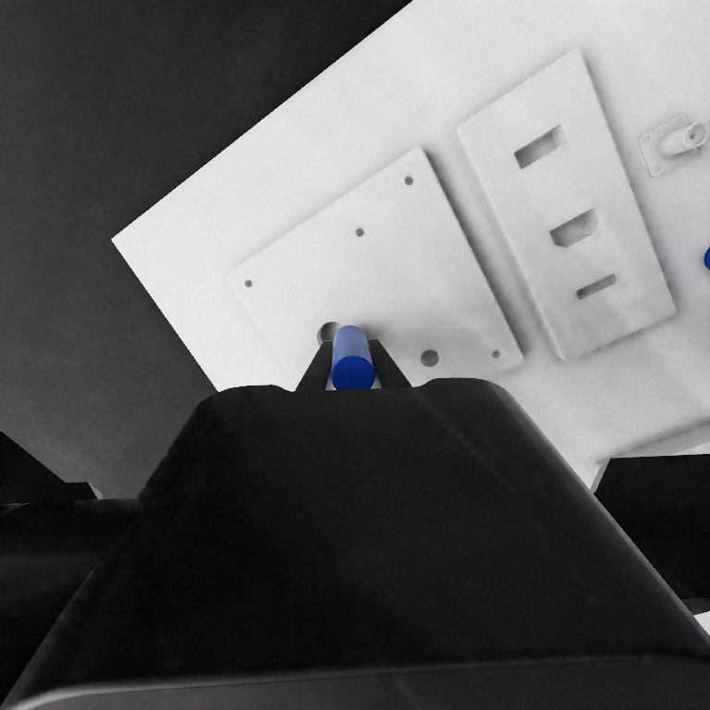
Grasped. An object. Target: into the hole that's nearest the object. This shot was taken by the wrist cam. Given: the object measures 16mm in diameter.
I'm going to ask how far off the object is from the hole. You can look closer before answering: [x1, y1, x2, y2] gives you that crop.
[290, 290, 400, 400]
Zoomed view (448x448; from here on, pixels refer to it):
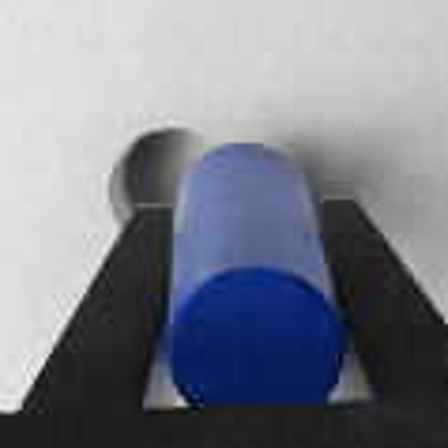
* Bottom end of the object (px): [243, 205]
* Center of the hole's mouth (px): [177, 196]
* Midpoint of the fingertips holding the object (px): [233, 236]
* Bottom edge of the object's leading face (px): [243, 268]
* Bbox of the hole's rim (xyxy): [110, 129, 243, 260]
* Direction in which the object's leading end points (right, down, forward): [-0.04, -0.31, 0.95]
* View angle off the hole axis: 19 deg
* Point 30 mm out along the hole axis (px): [123, 269]
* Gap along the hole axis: 4.7 mm
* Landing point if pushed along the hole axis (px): [248, 195]

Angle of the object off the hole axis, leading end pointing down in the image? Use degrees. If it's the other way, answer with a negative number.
0

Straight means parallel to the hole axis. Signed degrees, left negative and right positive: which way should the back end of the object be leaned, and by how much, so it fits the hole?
-10°

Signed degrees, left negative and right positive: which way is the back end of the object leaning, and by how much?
+10°

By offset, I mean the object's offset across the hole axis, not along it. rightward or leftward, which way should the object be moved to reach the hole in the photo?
leftward

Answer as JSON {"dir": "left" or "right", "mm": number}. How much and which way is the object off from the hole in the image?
{"dir": "right", "mm": 9.1}
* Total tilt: 10 deg
